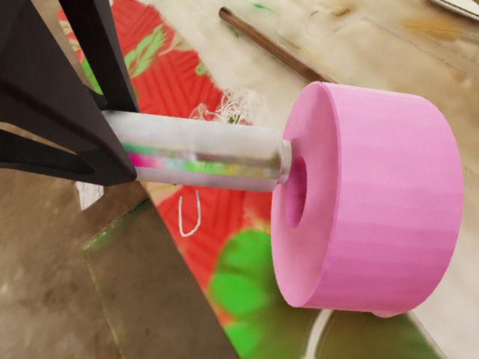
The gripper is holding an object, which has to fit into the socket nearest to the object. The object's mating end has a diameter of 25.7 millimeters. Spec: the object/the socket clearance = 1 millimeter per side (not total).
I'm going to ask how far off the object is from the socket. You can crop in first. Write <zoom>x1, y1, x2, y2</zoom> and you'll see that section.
<zoom>70, 30, 350, 310</zoom>
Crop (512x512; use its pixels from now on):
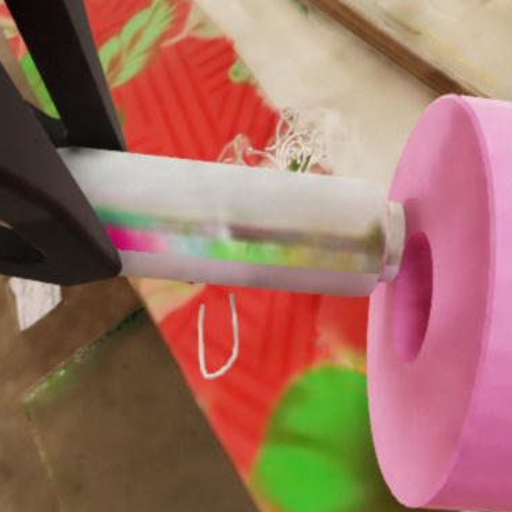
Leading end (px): (394, 242)
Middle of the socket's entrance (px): (411, 297)
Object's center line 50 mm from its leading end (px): (163, 218)
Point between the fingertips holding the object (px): (100, 222)
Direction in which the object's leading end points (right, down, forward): [0.99, 0.10, 0.11]
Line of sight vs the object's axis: 76°
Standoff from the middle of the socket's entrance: 2.3 mm
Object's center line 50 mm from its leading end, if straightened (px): (163, 216)
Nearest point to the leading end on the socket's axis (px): (400, 296)
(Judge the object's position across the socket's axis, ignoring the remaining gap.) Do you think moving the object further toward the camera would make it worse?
No
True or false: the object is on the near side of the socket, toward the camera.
False
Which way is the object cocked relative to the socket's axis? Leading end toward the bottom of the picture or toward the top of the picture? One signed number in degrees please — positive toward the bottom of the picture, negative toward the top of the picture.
-1
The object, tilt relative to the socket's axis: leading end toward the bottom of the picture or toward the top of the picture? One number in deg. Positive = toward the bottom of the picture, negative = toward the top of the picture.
-1
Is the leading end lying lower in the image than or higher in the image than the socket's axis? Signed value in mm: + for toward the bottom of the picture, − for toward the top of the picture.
-11.1
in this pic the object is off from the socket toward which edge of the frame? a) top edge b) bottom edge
a
